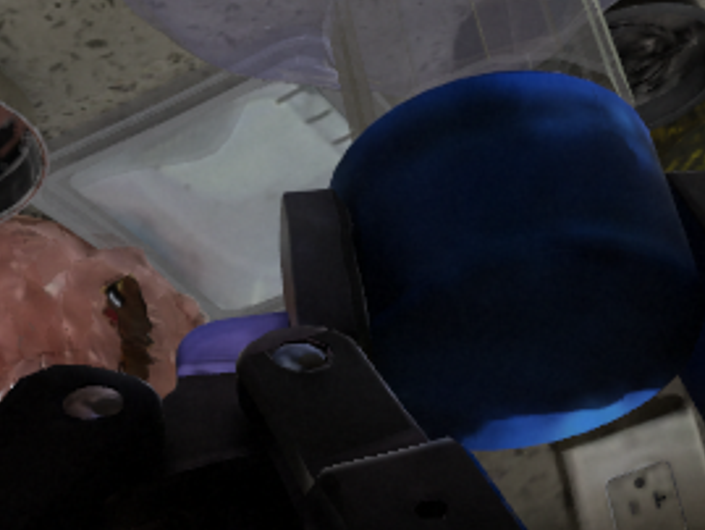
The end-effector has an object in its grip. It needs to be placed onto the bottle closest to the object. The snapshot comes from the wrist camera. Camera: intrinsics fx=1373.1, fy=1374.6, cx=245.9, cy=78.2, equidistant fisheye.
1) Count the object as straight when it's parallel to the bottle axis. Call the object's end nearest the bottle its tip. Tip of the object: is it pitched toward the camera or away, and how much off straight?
Away, 9°

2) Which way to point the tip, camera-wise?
Toward the camera.

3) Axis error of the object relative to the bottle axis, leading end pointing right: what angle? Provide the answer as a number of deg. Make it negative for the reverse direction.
+1

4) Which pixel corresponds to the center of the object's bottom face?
[490, 183]

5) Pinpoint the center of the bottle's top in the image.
[497, 139]

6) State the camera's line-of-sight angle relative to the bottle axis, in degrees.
59°

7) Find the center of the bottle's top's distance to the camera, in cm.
17.4 cm

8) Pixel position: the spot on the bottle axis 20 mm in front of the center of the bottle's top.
[535, 277]

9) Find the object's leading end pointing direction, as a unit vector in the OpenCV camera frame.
[-0.07, -0.71, 0.70]

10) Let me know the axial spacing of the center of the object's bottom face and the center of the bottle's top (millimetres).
5.7 mm

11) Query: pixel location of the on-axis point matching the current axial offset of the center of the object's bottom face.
[507, 177]

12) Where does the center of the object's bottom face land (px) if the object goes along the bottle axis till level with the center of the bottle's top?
[479, 145]
